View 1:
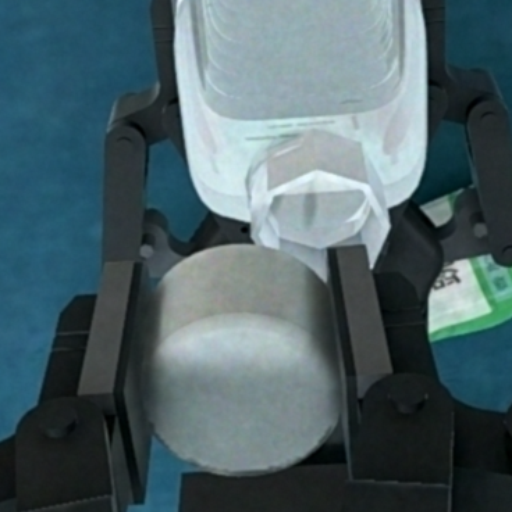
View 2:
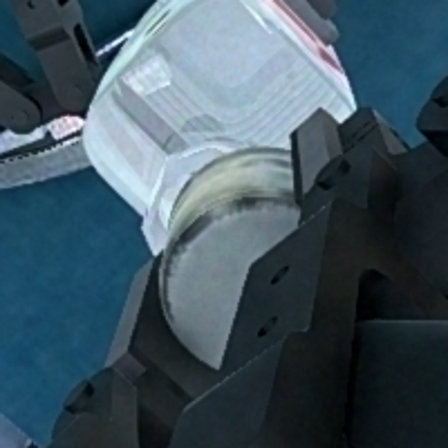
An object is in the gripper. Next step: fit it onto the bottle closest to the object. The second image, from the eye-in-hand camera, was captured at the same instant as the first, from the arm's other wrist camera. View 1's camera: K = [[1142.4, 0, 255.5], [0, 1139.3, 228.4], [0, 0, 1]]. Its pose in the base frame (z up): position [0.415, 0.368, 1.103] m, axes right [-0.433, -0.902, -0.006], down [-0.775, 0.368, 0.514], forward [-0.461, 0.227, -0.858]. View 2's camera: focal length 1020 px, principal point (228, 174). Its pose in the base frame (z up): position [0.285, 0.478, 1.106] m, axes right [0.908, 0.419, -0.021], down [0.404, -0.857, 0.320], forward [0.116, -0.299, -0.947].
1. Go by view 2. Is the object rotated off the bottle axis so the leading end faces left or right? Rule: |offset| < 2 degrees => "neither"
neither
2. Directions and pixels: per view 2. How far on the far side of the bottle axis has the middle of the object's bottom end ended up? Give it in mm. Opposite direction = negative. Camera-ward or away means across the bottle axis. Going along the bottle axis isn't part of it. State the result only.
-10.5
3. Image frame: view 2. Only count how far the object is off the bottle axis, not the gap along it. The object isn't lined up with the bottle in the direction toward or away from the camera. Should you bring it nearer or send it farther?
Farther
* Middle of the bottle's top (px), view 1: (320, 231)
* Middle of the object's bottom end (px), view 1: (241, 324)
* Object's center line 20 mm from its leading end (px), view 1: (241, 400)
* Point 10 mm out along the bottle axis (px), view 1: (322, 259)
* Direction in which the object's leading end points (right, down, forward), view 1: [-0.01, -0.52, 0.86]
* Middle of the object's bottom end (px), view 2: (262, 237)
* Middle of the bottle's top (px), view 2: (208, 229)
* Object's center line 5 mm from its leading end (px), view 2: (262, 248)
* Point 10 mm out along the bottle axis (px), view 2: (206, 248)
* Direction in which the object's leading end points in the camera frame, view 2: [0.03, -0.33, 0.94]
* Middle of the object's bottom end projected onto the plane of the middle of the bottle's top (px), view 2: (261, 181)
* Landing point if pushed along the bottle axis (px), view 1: (244, 236)
